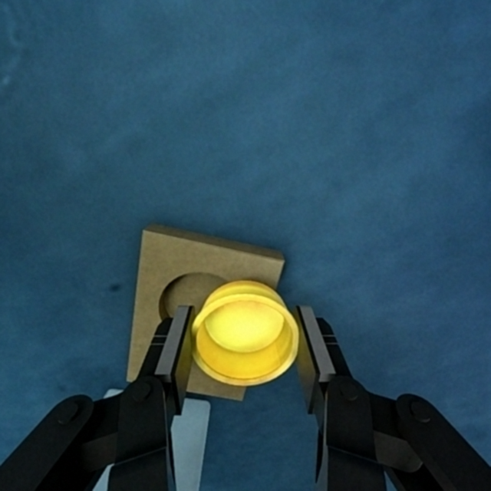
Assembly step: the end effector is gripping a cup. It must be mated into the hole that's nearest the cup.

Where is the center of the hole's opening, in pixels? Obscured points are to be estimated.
(201, 310)

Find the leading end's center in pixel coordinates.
(244, 317)

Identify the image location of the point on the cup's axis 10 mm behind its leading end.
(244, 330)

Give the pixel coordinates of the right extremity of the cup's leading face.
(285, 322)

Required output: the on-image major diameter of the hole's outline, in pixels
86

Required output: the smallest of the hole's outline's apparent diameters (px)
73

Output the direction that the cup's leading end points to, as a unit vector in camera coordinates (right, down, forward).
[-0.01, -0.33, 0.94]

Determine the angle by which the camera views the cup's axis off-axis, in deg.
34.6

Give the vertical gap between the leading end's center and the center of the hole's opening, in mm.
12.8

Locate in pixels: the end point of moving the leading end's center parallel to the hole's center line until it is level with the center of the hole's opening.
(244, 303)

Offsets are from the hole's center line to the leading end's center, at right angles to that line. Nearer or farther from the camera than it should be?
nearer

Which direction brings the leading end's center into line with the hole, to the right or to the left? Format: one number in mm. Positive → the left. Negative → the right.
22.3

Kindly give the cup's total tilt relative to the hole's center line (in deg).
0.6
